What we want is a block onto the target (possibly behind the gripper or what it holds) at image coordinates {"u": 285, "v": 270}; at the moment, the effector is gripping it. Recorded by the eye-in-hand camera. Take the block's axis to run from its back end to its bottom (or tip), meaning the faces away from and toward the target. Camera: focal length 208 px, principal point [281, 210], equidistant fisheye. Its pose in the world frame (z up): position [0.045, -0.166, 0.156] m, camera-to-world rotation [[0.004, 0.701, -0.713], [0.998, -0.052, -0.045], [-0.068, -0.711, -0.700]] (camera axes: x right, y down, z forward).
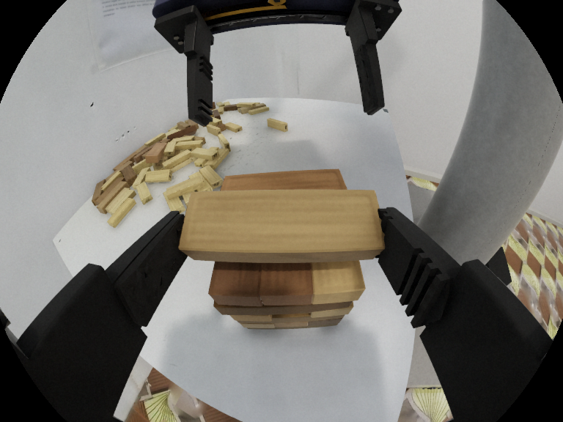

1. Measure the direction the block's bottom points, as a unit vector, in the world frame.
[-0.29, -0.04, -0.96]
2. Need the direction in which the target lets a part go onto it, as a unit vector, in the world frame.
[0.00, 0.00, -1.00]
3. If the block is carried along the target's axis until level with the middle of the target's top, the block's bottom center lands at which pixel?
[285, 261]
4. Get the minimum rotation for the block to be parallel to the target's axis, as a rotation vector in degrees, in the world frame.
[2, -17, 0]
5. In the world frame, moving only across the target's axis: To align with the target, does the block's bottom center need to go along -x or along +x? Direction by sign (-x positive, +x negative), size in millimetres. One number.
-4.5
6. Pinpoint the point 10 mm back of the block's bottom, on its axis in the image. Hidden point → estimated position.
[282, 222]
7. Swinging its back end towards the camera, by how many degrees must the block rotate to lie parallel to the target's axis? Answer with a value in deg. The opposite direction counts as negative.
-16.9
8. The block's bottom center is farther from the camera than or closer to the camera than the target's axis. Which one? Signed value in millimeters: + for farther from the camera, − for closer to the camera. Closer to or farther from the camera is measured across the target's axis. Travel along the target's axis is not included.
4.5
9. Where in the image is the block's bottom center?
[282, 234]
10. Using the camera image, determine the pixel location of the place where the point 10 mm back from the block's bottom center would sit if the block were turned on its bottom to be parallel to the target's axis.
[280, 215]
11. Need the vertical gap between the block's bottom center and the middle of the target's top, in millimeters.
19.0 mm
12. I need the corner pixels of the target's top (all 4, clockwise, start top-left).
[261, 249], [309, 247], [314, 293], [258, 295]
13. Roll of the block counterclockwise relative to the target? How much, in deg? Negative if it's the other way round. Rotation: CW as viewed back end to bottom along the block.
-1.3
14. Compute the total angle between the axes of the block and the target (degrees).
16.9°
